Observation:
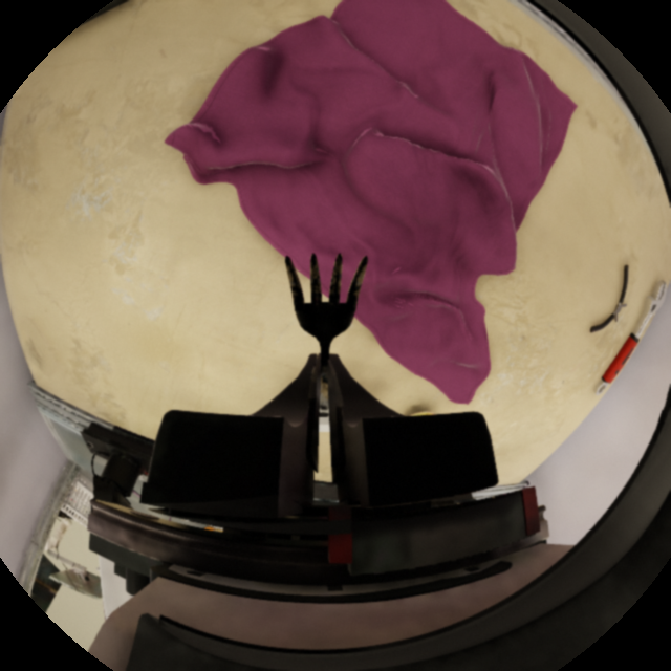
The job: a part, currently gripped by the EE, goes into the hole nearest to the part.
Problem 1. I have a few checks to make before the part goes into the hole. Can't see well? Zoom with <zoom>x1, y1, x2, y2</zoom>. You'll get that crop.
<zoom>250, 360, 360, 470</zoom>
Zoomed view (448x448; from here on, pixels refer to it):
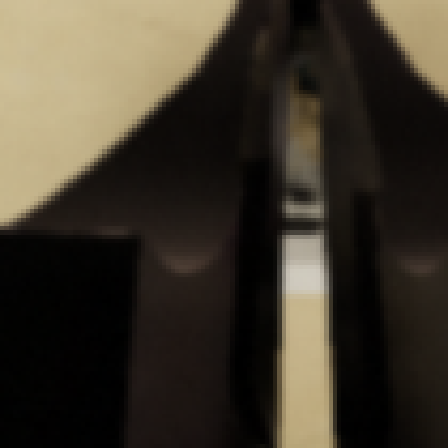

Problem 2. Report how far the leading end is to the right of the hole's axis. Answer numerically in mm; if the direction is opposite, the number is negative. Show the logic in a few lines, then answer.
Leading end at (305, 204), hole at (297, 224)
Gap along the axis ≈ 0.4 mm
Pushed straight in, it lands at (305, 204)
Its miss has a component of 7.4 px to the right
Scale that way ≈ 4.36 px/mm
Offset = 7.4 / 4.36 = 1.7 mm
Answer: 1.7

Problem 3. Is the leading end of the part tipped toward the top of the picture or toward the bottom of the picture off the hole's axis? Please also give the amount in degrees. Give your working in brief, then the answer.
Leading end at (305, 204)
50 mm back along its center line: (306, 150)
If it were straight, that would be at (307, 136)
The difference has a component of 14.5 px toward the bottom of the picture
At about 5.01 px/mm, that's 14.5 / 5.01 = 2.9 mm
Its back end leans asin(2.9 / 50) = 3° that way, so its leading end points toward the top of the picture
Answer: Up, 3 degrees

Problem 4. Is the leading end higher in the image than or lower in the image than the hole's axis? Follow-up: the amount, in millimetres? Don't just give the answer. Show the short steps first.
Leading end at (305, 204), hole at (297, 224)
Gap along the axis ≈ 0.4 mm
Pushed straight in, it lands at (305, 204)
Its miss has a component of 20.0 px toward the top of the picture
Scale that way ≈ 4.17 px/mm
Offset = 20.0 / 4.17 = 4.8 mm
Answer: Higher, 4.8 mm

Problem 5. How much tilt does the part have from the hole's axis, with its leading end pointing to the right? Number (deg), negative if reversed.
0

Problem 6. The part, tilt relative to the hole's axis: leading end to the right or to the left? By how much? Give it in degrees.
0 degrees

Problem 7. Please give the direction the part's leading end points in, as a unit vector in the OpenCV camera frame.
[-0.04, 0.46, 0.89]
